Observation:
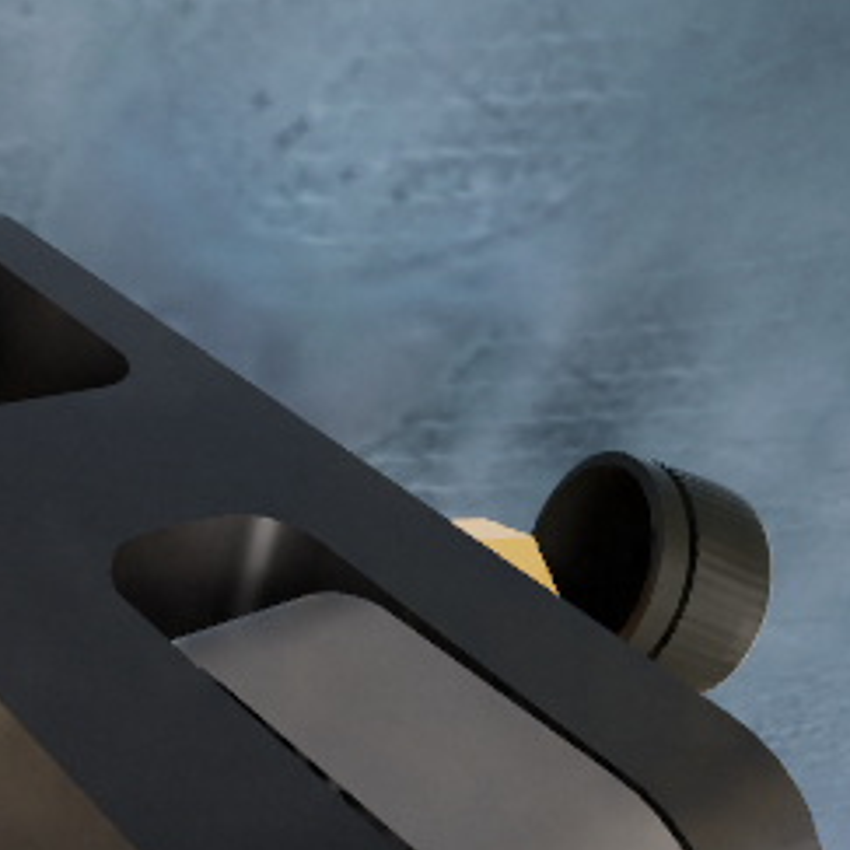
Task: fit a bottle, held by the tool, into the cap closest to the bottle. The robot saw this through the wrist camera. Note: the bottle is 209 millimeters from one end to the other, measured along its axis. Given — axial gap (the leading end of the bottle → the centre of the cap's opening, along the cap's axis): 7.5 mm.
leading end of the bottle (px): (497, 613)
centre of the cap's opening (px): (585, 562)
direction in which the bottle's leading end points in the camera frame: [0.89, -0.02, 0.46]
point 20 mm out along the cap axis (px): (445, 524)
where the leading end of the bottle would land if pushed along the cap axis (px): (547, 626)
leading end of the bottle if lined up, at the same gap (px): (534, 548)
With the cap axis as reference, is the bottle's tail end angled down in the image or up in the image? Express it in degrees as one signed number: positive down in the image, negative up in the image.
15
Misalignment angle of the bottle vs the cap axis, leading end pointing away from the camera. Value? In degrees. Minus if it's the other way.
11
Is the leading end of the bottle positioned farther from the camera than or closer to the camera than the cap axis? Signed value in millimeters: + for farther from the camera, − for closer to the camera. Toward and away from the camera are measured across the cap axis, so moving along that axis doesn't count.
4.5
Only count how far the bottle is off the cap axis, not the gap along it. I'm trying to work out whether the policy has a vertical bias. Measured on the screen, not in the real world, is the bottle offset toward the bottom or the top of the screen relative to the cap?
Bottom
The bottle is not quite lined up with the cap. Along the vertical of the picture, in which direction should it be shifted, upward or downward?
Upward
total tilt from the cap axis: 18°
